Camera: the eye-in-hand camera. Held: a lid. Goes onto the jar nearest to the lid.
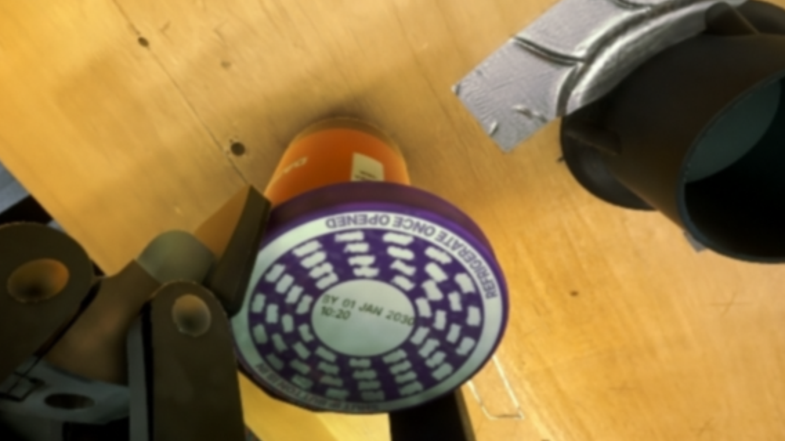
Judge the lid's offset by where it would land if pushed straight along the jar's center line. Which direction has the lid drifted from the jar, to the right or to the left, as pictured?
It has drifted to the right.

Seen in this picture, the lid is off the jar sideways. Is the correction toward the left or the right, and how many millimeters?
Toward the left, 10 mm

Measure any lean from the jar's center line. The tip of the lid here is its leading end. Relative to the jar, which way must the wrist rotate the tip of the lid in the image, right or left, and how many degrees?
Right, 6.6 degrees

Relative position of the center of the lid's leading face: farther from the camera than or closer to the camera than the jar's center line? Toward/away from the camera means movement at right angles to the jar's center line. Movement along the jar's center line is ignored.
Closer

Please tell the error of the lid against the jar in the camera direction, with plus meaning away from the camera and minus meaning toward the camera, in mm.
-30 mm

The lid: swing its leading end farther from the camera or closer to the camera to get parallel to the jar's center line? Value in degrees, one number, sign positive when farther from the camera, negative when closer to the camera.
0.5

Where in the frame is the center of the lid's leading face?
(360, 298)

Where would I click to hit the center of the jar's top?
(318, 348)

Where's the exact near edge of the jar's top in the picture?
(324, 269)

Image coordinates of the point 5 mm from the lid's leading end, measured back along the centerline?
(361, 313)

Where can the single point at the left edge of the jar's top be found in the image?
(222, 334)

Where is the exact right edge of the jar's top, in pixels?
(419, 364)

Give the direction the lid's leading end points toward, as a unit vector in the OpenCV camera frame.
[0.04, -0.44, 0.90]

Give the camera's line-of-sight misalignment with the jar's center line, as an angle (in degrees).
48.6°

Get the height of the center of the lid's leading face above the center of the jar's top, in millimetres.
9 mm

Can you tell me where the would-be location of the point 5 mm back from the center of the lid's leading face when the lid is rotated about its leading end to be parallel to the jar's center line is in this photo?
(359, 313)

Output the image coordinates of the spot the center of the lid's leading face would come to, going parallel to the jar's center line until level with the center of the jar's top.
(360, 275)
